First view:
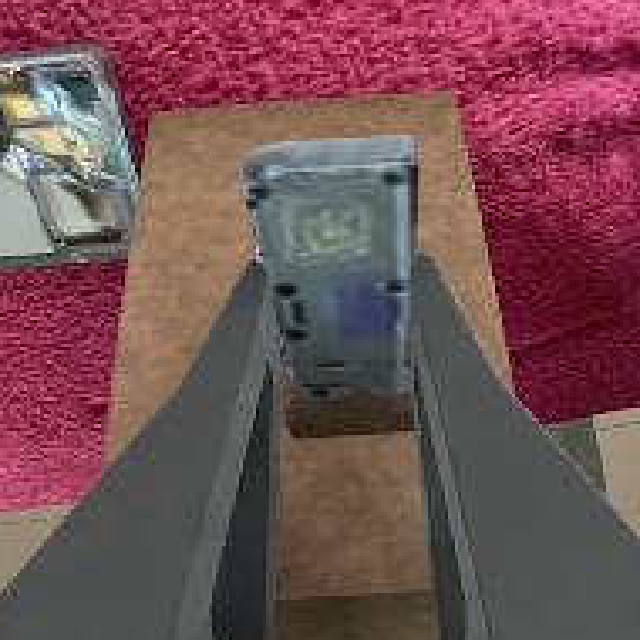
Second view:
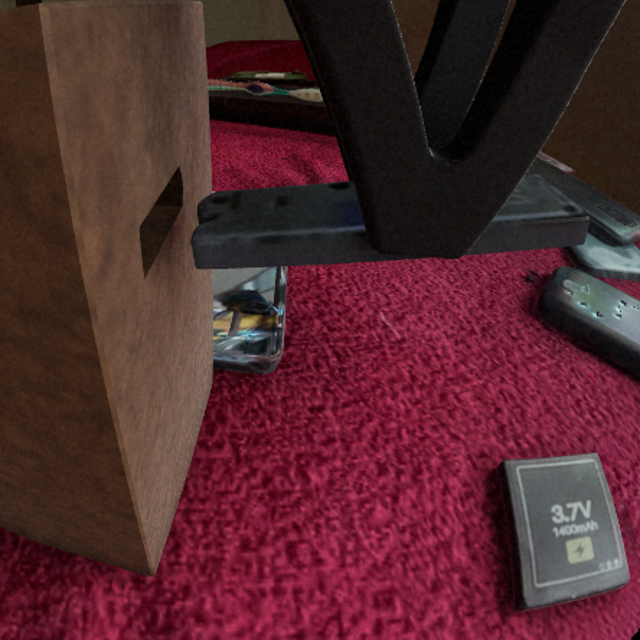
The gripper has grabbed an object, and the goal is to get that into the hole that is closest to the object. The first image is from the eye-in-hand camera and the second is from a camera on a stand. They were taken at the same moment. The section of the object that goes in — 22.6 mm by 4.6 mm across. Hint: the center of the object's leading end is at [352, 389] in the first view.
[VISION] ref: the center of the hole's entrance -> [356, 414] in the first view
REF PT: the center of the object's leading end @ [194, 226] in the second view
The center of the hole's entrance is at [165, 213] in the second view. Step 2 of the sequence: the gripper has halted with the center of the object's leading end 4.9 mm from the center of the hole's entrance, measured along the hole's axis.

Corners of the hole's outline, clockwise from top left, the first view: [283, 399], [425, 389], [430, 430], [284, 440]
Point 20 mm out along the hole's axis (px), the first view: [351, 351]
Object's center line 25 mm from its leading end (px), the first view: [343, 321]
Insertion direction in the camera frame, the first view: [0.03, 0.63, 0.78]
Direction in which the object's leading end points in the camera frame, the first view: [0.04, 0.51, 0.86]
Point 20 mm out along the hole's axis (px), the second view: [284, 220]
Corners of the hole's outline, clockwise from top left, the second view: [181, 162], [183, 203], [144, 280], [138, 228]
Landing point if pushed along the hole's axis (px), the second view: [166, 225]
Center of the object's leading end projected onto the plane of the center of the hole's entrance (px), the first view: [353, 404]
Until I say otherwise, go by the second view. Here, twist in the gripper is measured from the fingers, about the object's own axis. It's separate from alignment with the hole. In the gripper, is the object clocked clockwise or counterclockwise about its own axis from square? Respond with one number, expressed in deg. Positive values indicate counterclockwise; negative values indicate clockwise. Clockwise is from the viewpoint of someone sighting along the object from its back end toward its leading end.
0
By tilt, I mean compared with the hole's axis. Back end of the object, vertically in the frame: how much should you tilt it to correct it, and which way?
7°, down
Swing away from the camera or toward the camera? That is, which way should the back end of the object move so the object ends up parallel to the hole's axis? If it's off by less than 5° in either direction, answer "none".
none
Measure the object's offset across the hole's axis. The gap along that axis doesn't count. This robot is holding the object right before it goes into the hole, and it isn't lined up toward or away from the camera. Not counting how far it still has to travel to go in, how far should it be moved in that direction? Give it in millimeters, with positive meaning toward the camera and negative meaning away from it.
+1.5 mm
